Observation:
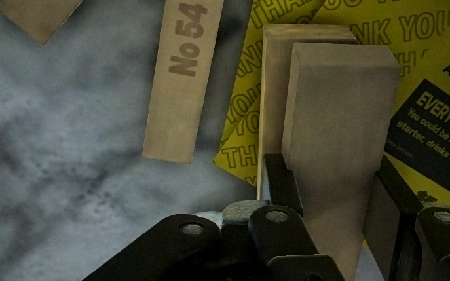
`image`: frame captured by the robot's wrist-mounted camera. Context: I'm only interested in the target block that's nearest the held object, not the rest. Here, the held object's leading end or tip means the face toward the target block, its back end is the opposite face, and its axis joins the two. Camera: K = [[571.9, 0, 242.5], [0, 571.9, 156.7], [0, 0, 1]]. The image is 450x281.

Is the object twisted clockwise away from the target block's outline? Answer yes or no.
Yes
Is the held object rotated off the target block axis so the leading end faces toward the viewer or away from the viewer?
toward
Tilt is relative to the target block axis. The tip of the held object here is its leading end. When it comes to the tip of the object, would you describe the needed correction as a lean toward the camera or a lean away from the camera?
Away
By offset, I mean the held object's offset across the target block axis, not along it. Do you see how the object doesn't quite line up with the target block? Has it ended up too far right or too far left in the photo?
It's ended up too far right.
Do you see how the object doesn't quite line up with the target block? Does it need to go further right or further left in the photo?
It needs to go further left.
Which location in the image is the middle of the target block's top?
(302,157)
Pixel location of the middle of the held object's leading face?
(321,162)
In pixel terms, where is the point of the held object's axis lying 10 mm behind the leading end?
(327,182)
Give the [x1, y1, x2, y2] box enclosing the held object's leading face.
[269, 41, 387, 257]
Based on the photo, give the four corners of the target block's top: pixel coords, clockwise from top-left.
(265,36), (358,37), (332,255), (256,256)
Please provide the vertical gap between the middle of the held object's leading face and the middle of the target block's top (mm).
6 mm
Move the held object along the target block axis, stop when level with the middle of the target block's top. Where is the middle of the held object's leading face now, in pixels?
(318,153)
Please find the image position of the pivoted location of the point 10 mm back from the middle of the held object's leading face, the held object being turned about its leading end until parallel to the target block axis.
(327,179)
